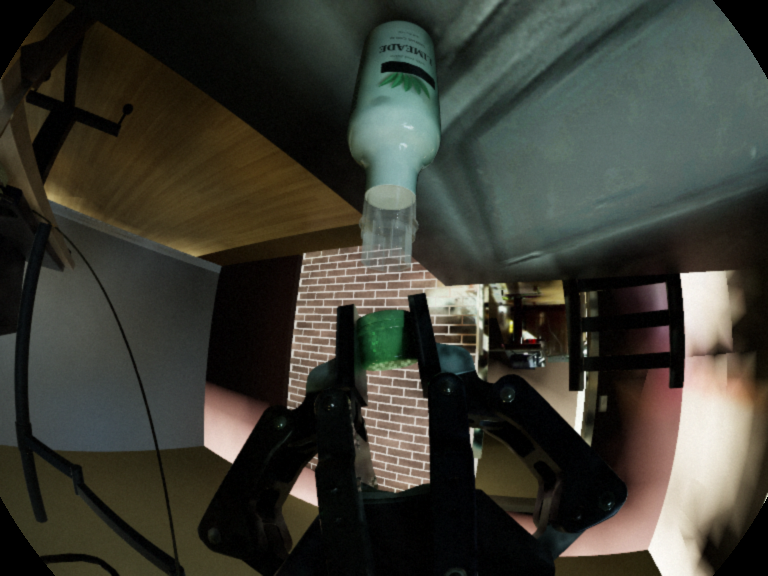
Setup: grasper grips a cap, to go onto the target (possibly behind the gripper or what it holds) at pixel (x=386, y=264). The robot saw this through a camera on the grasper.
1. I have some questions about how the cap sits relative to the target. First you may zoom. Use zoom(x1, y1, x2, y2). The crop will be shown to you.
zoom(270, 200, 460, 390)
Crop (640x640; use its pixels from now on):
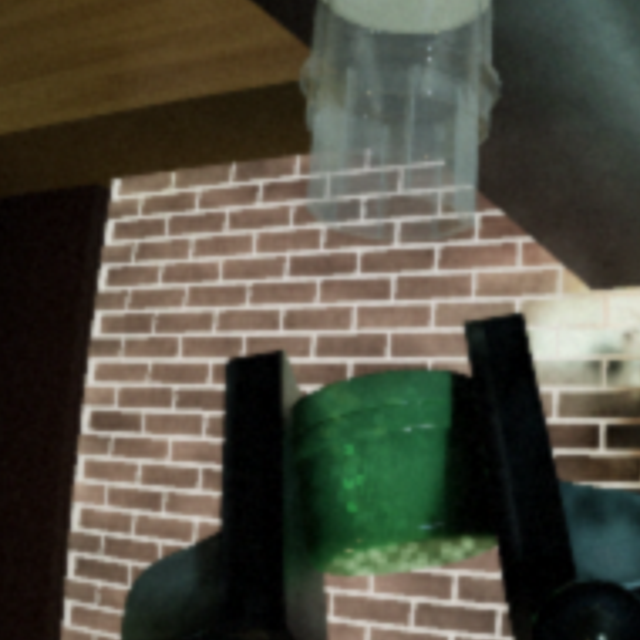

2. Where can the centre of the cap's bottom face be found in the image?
(385,404)

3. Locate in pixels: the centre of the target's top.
(391,217)

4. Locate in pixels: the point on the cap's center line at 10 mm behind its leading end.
(396,480)

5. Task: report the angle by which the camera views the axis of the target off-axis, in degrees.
73°

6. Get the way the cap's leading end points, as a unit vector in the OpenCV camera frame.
[-0.14, -0.90, 0.41]

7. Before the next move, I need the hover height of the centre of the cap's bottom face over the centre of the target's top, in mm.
21.8 mm

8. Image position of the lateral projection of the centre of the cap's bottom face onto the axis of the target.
(380,395)

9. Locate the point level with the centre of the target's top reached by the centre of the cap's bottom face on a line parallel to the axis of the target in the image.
(395,237)

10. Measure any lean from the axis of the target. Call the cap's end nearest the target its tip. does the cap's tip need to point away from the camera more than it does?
no

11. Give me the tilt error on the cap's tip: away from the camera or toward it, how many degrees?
Away from the camera, 12°

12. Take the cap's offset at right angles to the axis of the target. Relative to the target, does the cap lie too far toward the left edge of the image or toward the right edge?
It lies too far toward the right edge.

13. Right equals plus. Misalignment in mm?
0.7 mm

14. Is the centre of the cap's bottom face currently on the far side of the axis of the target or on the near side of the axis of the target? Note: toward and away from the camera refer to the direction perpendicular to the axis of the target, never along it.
far side

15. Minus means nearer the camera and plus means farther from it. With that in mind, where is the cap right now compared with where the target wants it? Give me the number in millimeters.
+8.5 mm

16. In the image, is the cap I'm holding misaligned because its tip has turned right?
No

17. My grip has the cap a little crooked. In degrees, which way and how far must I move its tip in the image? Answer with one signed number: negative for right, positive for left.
-11°

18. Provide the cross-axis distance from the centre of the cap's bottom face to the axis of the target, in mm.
8.5 mm

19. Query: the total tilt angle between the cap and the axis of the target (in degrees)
16°
